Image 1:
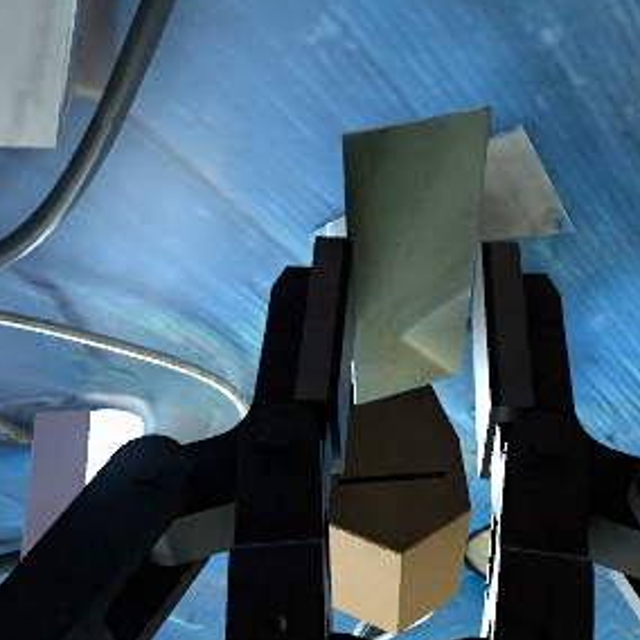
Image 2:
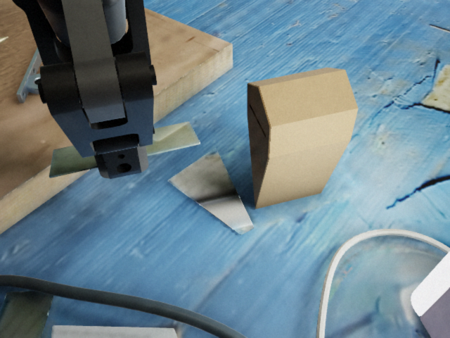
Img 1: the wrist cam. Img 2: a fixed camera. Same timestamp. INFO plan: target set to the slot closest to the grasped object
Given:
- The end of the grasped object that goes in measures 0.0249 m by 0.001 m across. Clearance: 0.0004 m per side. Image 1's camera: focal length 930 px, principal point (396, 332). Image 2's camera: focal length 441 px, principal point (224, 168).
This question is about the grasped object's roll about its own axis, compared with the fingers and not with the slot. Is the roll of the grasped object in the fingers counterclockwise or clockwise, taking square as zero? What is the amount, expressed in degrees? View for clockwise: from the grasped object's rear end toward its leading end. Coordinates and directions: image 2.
Counterclockwise, 21 degrees
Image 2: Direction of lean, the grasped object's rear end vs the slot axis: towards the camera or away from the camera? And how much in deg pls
0 degrees
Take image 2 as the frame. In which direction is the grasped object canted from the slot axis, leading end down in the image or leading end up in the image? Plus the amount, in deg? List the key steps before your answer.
Leading end at (195, 132)
50 mm back along its center line: (94, 153)
If it were straight, that would be at (94, 153)
The difference has a component of 0.6 px down in the image
At about 2.09 px/mm, that's 0.6 / 2.09 = 0.3 mm
Its rear end leans asin(0.3 / 50) = 0° that way
=> 0 degrees
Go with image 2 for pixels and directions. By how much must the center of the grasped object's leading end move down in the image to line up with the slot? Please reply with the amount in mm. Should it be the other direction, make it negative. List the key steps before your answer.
Leading end at (195, 132), slot at (257, 119)
Gap along the axis ≈ 31.5 mm
Pushed straight in, it lands at (255, 119)
Its miss has a component of 0.9 px up in the image
Scale that way ≈ 1.98 px/mm
Offset = 0.9 / 1.98 = 0.5 mm
=> 0.5
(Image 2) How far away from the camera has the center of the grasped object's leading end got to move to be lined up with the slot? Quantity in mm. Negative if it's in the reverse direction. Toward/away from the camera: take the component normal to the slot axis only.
-3.6
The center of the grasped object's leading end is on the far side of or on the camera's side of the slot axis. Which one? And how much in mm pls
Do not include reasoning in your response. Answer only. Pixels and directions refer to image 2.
Far side, 3.6 mm
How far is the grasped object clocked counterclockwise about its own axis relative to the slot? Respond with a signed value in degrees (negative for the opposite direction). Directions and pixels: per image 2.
14
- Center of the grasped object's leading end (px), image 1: (408, 389)
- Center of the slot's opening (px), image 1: (392, 477)
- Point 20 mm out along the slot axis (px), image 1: (394, 429)
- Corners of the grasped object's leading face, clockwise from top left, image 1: (355, 402), (458, 374), (459, 378), (356, 405)
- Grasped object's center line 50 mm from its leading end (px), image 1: (414, 215)
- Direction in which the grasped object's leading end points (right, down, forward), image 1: [-0.01, 0.66, 0.75]
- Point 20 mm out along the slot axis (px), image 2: (219, 128)
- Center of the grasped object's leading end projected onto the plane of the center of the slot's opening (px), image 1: (404, 469)
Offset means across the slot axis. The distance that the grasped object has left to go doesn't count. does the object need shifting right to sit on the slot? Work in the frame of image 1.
no
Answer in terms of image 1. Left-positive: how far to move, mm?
2.6 mm
